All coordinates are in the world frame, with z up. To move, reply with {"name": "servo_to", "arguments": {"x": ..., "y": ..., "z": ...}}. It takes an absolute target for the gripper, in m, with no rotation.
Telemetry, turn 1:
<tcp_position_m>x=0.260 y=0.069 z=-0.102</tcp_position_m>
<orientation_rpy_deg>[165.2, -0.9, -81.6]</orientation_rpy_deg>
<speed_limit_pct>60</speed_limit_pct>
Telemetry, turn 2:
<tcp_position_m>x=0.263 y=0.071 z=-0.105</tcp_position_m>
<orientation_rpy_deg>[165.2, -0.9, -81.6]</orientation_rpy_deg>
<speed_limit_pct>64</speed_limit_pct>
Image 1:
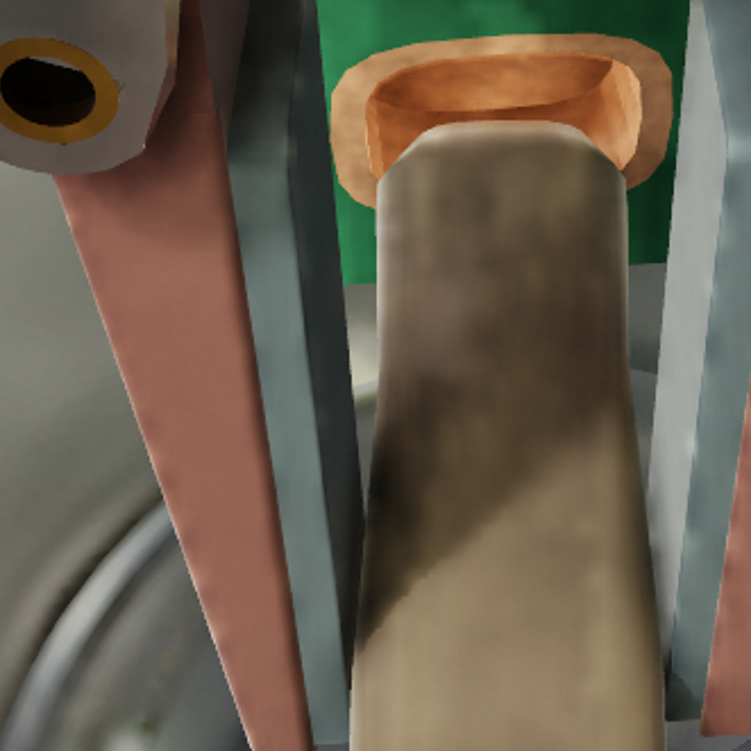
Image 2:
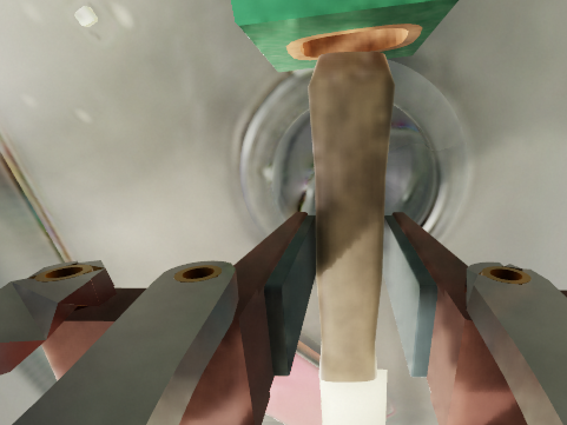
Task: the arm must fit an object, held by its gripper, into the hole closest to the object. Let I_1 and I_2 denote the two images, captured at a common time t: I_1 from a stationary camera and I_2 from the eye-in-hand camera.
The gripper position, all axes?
x=0.263 y=0.071 z=-0.105
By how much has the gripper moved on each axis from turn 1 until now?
x=0.003 y=0.002 z=-0.003
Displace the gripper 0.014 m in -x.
{"name": "servo_to", "arguments": {"x": 0.249, "y": 0.071, "z": -0.105}}
